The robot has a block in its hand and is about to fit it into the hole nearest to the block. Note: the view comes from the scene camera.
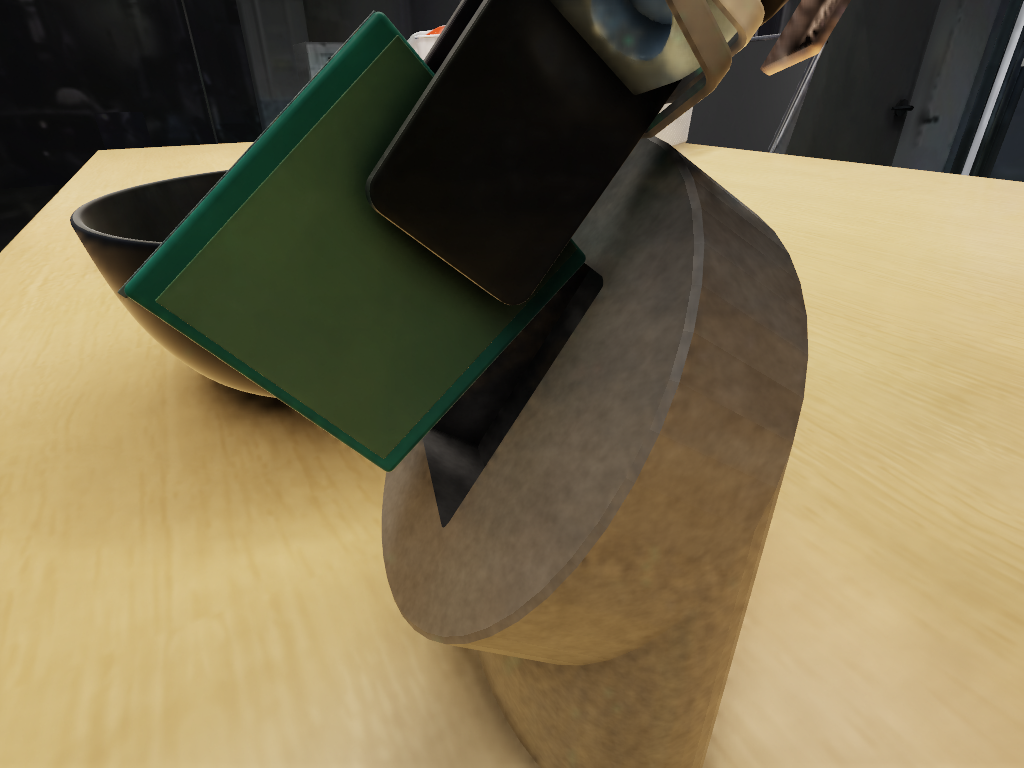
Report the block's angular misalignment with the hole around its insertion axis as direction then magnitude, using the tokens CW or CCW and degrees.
CCW 9
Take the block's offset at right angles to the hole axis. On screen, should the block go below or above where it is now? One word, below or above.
below
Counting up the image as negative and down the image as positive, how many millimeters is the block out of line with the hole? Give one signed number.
-1.8 mm
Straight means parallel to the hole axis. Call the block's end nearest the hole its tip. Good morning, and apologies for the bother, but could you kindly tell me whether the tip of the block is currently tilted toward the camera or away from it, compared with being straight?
Away
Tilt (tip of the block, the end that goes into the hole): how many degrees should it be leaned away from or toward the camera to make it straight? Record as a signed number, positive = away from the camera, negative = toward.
-3°
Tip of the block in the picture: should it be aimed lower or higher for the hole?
higher
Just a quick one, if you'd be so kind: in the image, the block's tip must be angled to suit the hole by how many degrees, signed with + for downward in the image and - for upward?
-16°
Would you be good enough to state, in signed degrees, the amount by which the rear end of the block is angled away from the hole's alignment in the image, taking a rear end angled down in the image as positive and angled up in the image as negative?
-16°
